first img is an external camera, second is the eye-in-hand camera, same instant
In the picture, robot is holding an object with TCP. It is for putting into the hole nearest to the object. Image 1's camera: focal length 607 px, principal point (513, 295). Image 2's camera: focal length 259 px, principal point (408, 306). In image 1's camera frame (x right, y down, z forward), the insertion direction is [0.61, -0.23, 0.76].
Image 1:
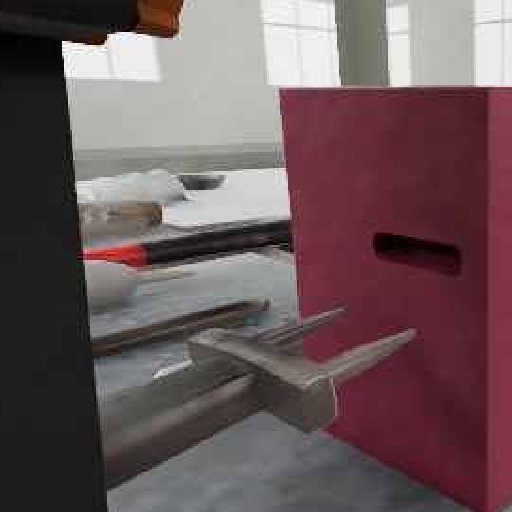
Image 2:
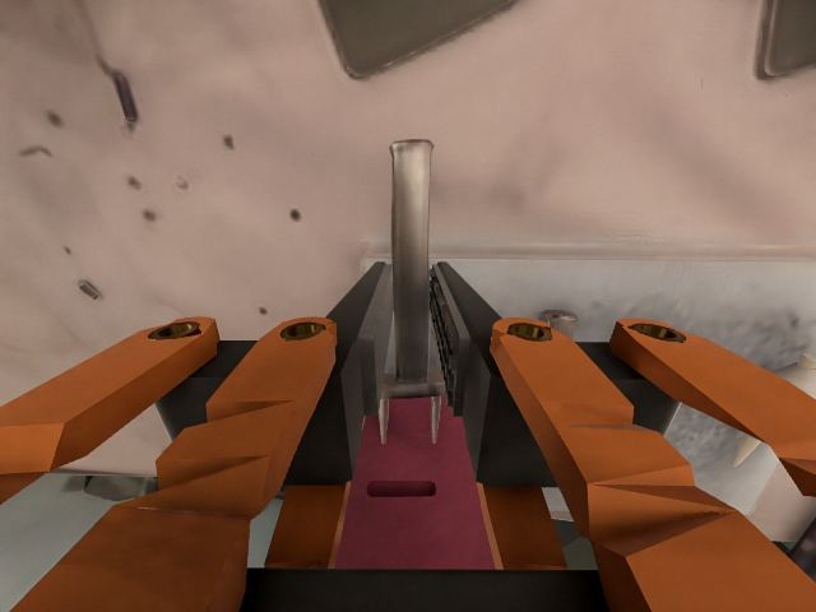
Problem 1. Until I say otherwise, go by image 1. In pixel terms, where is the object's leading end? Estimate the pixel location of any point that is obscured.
(377, 320)

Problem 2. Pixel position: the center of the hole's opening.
(414, 252)

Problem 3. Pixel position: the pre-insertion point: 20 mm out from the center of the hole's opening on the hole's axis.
(345, 268)

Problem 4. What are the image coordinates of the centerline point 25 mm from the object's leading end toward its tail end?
(285, 365)

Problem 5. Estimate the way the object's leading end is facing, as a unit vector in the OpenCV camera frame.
[0.60, -0.34, 0.72]

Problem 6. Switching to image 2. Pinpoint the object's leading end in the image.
(408, 442)

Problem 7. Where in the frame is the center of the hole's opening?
(401, 488)

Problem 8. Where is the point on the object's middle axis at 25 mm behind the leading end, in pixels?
(408, 395)

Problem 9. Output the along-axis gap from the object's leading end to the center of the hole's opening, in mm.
9.6

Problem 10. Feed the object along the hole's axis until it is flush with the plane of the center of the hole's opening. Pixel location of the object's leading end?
(408, 458)

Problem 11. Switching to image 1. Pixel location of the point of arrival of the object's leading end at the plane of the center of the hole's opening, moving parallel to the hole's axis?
(407, 310)

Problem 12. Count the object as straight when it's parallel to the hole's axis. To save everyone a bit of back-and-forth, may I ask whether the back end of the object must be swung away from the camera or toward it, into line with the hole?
Toward

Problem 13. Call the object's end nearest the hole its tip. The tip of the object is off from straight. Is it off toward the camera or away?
toward

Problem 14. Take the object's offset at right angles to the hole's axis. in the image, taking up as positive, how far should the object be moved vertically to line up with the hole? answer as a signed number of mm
+13.2 mm

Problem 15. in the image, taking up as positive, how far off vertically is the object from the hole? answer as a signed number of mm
-13.2 mm

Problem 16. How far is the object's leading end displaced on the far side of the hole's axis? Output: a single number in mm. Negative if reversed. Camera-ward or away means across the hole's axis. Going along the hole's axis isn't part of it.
+8.6

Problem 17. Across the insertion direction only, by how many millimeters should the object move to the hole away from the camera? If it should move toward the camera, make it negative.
-8.6 mm

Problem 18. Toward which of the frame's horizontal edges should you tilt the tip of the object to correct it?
Toward the bottom edge

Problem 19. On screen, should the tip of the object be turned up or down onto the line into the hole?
down
